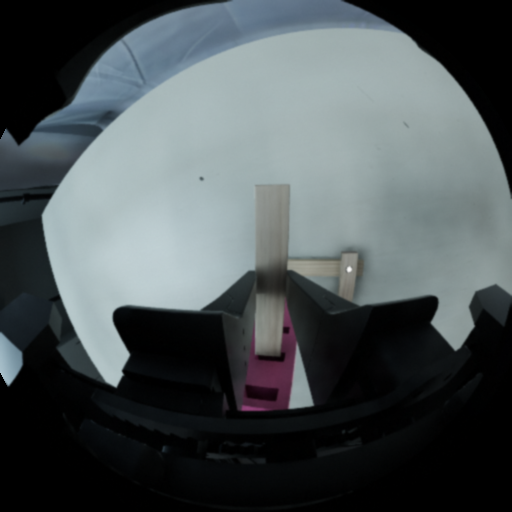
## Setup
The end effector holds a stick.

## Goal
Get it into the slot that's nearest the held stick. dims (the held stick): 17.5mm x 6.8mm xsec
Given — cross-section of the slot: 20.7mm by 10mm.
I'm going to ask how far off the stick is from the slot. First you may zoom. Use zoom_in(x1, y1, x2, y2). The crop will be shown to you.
zoom_in(220, 270, 330, 380)
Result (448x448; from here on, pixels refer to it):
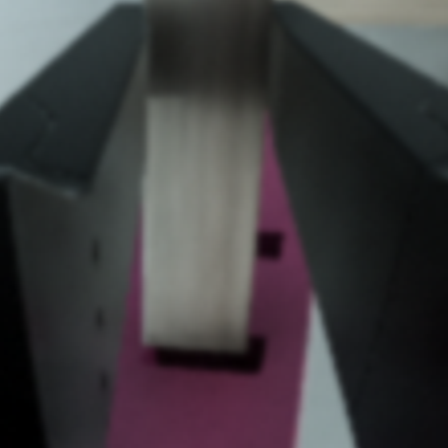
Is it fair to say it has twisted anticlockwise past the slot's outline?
Yes
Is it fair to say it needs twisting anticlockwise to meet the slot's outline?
No
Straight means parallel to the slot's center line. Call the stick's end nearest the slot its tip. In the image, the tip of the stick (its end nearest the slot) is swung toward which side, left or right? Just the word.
left
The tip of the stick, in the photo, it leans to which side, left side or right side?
left
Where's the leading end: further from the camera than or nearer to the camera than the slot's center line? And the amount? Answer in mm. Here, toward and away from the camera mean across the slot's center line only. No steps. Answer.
Further, 2.2 mm
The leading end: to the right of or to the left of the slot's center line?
Left
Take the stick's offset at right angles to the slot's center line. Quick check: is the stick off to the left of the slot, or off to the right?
It's off to the left.
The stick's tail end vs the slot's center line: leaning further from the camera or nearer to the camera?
Nearer
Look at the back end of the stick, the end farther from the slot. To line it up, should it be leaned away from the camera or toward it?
Away
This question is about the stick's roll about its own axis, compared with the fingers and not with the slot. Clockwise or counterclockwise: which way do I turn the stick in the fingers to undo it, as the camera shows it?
counterclockwise
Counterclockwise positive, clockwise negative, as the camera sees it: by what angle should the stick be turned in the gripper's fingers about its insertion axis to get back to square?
7°
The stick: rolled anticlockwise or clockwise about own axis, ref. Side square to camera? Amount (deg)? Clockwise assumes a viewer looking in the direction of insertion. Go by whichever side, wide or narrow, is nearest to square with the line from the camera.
Clockwise, 1 degree
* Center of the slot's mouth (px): (204,350)
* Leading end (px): (196,338)
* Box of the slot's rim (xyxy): [140, 327, 267, 374]
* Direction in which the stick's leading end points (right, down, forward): [0.00, 0.96, 0.29]
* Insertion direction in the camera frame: [0.07, 0.97, 0.22]
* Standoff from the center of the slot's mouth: 1.1 mm
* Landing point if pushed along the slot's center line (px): (196,343)
